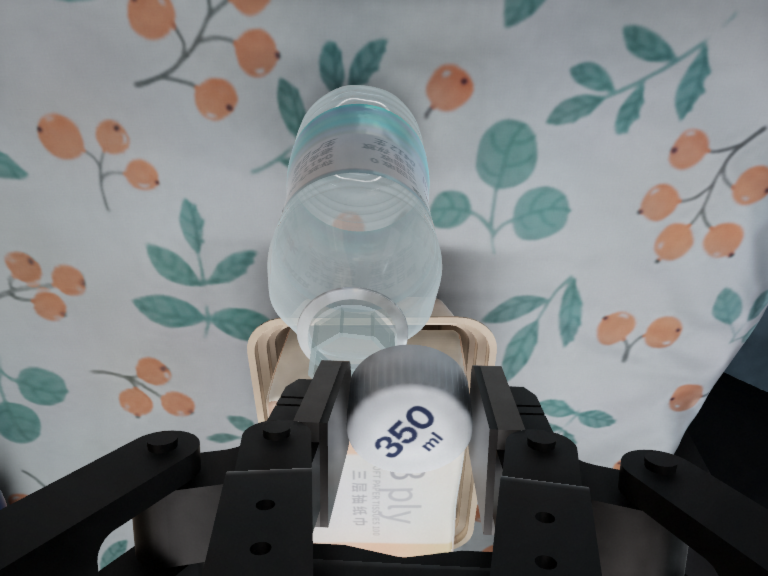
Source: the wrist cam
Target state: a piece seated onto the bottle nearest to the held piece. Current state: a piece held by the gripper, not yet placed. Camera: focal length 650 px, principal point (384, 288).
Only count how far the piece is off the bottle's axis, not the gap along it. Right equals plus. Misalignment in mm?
14.7 mm
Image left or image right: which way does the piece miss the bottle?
Image right
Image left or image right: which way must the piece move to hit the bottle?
Image left
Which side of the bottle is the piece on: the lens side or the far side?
the lens side
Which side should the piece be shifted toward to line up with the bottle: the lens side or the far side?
the far side
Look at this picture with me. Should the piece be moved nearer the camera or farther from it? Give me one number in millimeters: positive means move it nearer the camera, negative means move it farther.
-5.3 mm
